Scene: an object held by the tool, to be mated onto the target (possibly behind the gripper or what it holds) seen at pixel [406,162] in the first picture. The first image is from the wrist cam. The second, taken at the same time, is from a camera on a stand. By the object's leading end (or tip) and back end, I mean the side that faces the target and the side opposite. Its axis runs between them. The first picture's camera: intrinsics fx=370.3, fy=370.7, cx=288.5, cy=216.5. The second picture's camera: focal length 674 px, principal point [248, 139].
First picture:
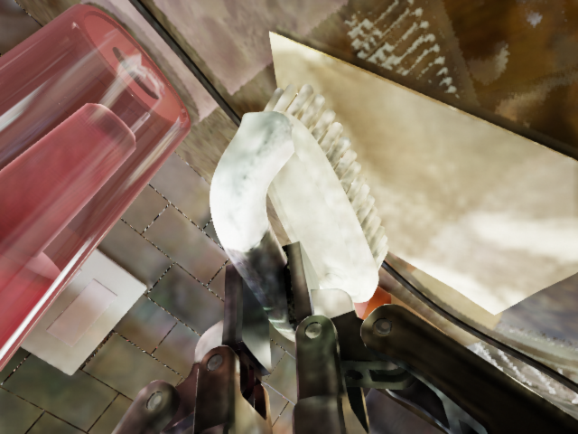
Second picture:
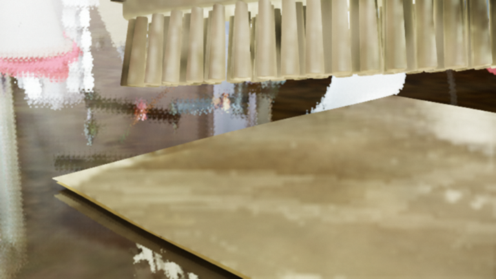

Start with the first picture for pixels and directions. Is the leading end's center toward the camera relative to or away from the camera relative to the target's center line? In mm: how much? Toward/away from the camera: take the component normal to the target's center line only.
Away, 9.2 mm

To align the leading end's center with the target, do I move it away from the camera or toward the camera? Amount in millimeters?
Toward, 9.2 mm

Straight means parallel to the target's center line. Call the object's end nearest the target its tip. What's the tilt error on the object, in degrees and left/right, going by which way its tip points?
4° left

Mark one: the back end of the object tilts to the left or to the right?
right

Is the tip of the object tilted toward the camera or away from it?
away

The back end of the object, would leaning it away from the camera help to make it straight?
Yes
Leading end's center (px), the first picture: [335, 184]
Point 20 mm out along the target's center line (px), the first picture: [383, 194]
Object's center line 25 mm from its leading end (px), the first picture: [309, 221]
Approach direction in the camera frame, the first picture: [0.59, -0.75, 0.29]
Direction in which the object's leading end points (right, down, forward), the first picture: [0.51, -0.70, 0.50]
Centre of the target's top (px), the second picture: [341, 149]
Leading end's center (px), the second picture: [304, 78]
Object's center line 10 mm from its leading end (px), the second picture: [302, 40]
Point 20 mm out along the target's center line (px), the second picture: [344, 84]
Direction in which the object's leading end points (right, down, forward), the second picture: [0.05, 1.00, 0.06]
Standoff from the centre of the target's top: 25.1 mm
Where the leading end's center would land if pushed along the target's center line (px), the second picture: [301, 168]
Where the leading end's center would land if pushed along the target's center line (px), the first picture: [363, 146]
